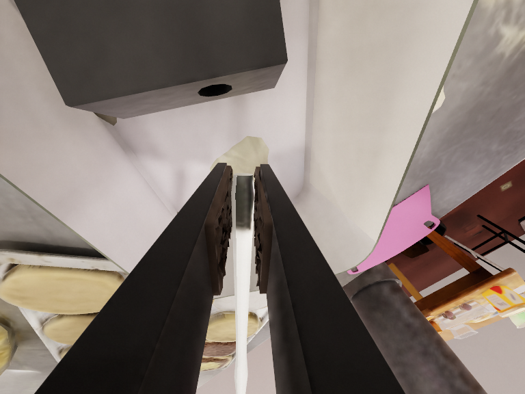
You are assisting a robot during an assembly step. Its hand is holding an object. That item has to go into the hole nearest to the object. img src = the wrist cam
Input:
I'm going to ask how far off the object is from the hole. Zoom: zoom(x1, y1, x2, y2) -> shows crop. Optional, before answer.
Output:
zoom(140, 30, 380, 270)
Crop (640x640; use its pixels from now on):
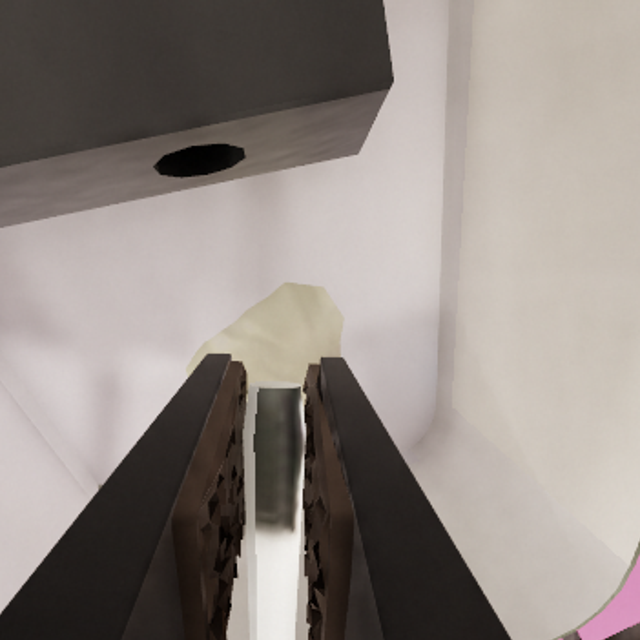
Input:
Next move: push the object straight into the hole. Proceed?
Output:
No. Swing the object's tail end 14.3° to the right, pivoting on its leading end. Move the object 2.7 mm to the left and 1.7 mm nearer to the camera. Then push it straight in.
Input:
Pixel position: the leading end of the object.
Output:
(275, 384)
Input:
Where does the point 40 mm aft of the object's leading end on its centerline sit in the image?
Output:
(271, 614)
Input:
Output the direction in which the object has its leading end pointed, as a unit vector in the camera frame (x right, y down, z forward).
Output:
[0.04, -0.96, -0.26]
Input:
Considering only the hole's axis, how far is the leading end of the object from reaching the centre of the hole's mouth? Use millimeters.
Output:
30.1 mm
